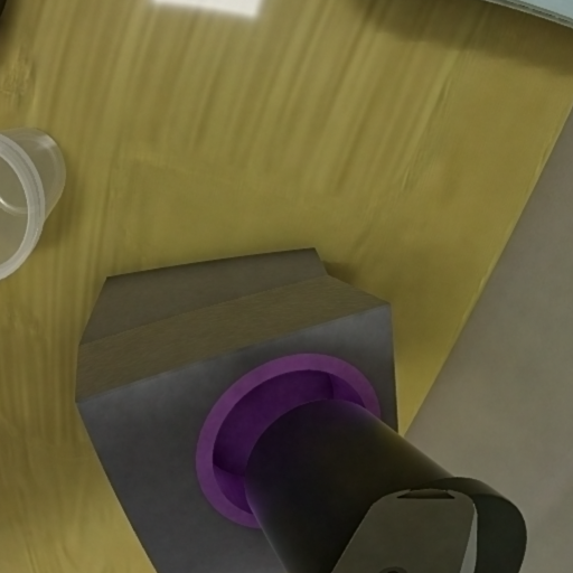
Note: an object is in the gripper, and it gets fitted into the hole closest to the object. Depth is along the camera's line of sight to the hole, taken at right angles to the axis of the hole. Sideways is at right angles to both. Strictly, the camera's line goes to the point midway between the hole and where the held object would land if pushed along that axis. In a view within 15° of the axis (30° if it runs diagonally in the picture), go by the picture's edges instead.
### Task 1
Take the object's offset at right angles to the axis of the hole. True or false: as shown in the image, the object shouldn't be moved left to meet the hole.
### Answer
False
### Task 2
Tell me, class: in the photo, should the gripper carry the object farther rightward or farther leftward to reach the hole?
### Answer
It should carry it farther leftward.
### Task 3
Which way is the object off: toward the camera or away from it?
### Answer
Away from the camera, 7.9 mm.
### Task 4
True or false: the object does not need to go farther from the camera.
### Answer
True
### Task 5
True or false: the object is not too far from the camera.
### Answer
False
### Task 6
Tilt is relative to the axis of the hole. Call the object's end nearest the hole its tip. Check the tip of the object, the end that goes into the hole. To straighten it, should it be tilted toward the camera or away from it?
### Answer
Toward the camera
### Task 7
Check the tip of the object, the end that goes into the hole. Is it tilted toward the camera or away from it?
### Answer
Away from it
